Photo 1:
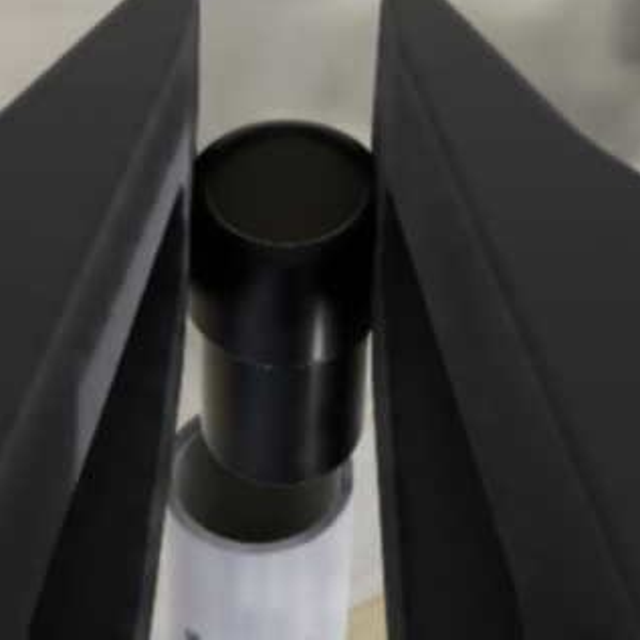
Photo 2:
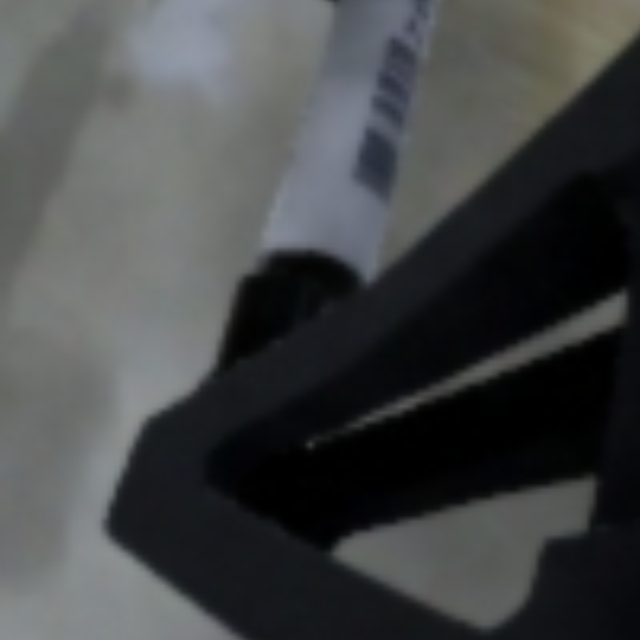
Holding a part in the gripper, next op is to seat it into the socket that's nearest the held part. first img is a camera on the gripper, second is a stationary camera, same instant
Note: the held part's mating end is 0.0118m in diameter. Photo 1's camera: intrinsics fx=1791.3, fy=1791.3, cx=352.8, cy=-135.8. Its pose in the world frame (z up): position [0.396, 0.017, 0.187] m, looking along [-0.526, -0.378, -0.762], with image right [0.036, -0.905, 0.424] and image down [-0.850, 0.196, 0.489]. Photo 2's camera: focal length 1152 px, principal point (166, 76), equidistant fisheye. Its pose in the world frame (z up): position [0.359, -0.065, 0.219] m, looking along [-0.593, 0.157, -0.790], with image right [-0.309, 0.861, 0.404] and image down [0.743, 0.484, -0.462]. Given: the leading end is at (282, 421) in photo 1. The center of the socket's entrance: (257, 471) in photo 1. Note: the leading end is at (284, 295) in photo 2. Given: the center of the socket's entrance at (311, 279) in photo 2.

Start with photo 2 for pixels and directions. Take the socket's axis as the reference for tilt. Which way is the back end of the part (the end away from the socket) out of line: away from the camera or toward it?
Toward it
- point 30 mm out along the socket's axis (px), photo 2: (242, 507)
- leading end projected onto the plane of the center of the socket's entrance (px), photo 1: (282, 449)
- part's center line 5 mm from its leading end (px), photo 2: (275, 330)
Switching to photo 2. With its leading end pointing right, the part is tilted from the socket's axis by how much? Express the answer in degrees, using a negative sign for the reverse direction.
-2.3
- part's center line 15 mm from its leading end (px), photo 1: (285, 278)
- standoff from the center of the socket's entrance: 3.0 mm
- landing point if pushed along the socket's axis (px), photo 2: (291, 273)
